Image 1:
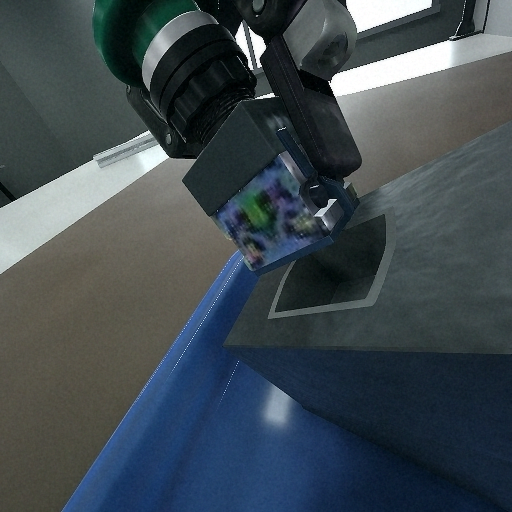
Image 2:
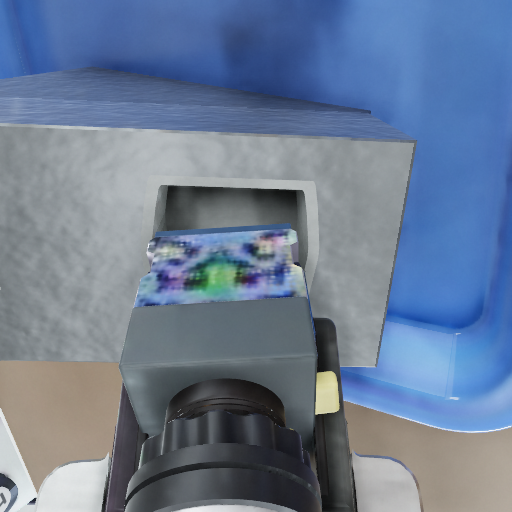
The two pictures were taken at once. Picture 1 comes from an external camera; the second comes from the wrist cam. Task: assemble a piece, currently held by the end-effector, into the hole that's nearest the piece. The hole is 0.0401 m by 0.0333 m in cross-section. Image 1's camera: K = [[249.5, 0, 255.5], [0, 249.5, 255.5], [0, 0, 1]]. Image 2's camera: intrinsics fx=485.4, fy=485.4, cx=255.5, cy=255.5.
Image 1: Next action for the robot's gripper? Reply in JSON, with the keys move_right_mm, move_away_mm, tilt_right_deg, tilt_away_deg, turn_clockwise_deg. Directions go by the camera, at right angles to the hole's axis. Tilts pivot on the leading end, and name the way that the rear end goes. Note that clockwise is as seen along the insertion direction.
{"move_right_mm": -1.5, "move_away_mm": -1.3, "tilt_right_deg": -9, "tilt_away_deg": -11, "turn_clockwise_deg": 6}
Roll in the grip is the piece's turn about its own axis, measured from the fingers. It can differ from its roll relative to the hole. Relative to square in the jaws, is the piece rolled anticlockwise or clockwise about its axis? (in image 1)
anticlockwise
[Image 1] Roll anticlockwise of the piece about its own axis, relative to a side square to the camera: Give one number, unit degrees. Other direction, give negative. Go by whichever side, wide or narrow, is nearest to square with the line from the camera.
-34
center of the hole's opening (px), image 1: [326, 265]
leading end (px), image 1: [308, 240]
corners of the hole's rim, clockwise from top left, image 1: [300, 248], [392, 210], [375, 297], [269, 313]
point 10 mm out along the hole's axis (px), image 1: [307, 245]
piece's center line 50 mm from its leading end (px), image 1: [214, 104]
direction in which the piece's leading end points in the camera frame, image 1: [0.59, 0.80, 0.14]
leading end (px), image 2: [228, 274]
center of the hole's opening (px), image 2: [230, 250]
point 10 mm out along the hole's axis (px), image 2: [229, 266]
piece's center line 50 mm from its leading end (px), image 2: [224, 478]
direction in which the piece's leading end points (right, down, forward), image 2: [-0.03, -0.61, 0.79]
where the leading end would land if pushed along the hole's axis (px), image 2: [229, 257]
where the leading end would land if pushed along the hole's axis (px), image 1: [328, 261]
